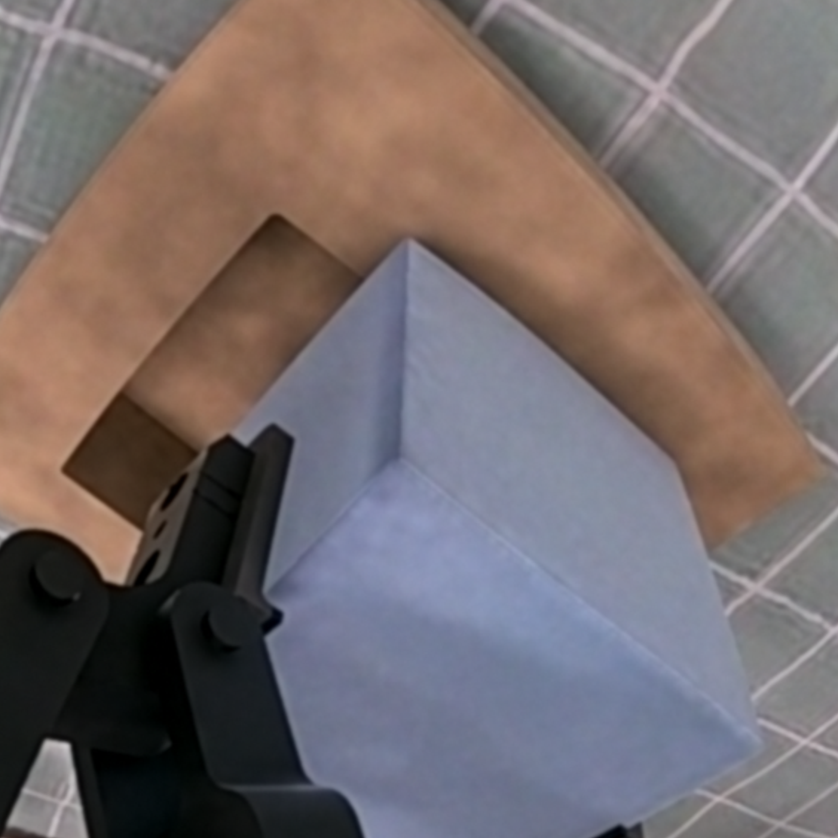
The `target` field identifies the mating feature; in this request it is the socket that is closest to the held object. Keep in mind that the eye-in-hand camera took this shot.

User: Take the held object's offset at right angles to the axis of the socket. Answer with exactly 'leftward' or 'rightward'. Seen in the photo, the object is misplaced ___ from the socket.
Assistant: rightward
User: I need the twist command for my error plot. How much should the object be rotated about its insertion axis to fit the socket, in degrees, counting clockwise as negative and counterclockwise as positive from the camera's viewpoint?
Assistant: -3.2°
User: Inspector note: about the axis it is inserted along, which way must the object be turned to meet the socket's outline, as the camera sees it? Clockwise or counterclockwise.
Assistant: clockwise
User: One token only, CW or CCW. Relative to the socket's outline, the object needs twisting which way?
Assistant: CW
